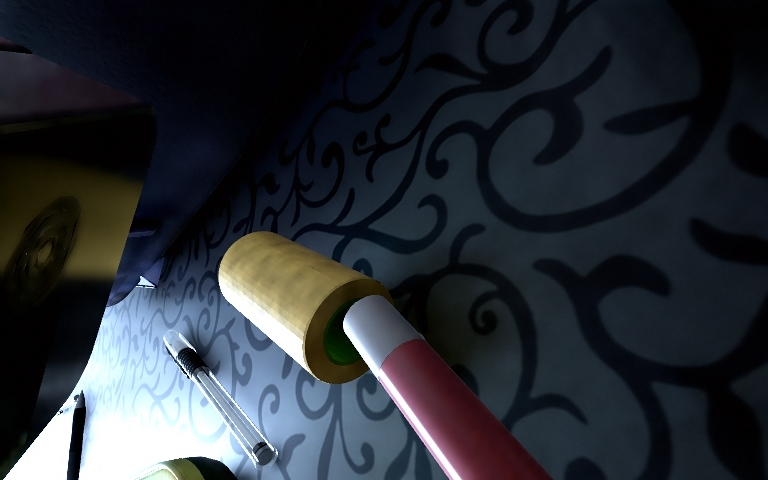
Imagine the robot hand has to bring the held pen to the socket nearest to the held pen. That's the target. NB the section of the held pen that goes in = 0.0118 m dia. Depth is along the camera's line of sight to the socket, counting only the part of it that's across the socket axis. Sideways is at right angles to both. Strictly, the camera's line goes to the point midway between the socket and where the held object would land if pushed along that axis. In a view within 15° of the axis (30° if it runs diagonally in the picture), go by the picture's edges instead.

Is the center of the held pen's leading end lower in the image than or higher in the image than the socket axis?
Higher
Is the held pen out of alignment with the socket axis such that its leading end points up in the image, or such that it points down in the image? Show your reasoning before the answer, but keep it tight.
Leading end at (364, 314)
30 mm back along its center line: (452, 421)
If it were straight, that would be at (476, 379)
The difference has a component of 49.2 px down in the image
At about 6.31 px/mm, that's 49.2 / 6.31 = 7.8 mm
Its tail end leans asin(7.8 / 30) = 15° that way, so its leading end points up in the image
So: Up
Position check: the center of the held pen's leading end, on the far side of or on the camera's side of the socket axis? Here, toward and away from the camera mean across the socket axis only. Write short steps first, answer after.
Leading end at (364, 314), socket at (353, 332)
Gap along the axis ≈ 10.4 mm
Pushed straight in, it lands at (337, 298)
Its miss has a component of 31.0 px towards the camera
Scale that way ≈ 3.1 px/mm
Offset = 31.0 / 3.1 = 10.0 mm
So: Camera's side
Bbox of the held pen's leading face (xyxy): [340, 292, 387, 335]
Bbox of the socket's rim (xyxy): [326, 302, 377, 361]
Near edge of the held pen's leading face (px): (348, 304)
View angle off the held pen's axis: 48°
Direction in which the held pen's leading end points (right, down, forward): [-0.51, -0.45, 0.73]
